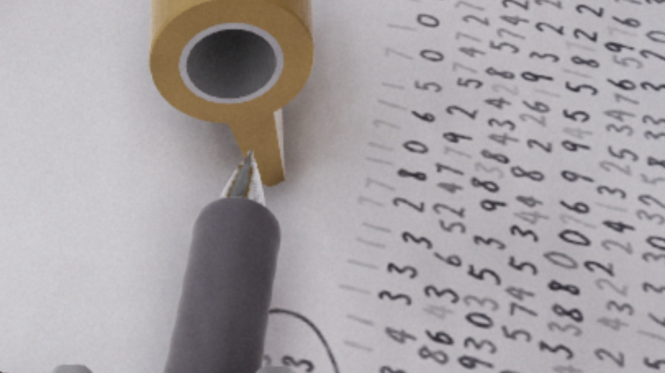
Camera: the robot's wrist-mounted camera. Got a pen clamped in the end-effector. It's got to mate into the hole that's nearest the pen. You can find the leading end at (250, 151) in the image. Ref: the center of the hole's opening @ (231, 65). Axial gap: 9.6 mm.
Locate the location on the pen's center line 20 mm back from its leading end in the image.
(233, 247)
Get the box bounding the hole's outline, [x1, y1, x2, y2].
[186, 29, 276, 98]
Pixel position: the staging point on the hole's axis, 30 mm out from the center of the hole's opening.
(233, 242)
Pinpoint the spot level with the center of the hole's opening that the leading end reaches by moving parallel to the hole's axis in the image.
(249, 100)
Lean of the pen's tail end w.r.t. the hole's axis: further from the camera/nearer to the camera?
Nearer
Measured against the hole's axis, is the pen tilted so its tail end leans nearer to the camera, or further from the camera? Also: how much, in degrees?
12.4 deg nearer
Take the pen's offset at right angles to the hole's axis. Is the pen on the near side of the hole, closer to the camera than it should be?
No
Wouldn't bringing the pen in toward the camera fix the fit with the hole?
Yes
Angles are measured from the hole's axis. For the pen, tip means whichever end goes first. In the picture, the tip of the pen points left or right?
right
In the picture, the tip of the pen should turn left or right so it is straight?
left
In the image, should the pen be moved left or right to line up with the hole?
Left
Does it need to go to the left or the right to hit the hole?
left
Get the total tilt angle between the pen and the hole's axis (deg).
14.5
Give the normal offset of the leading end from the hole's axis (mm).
7
